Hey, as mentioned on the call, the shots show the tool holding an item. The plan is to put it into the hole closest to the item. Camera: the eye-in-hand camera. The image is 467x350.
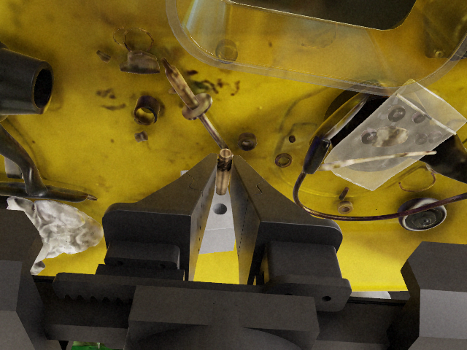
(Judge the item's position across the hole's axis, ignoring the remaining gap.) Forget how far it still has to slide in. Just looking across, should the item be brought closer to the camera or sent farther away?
closer
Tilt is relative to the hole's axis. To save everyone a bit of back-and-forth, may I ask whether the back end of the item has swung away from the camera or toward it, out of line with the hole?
Toward
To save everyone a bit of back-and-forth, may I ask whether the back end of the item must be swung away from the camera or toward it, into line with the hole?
Away
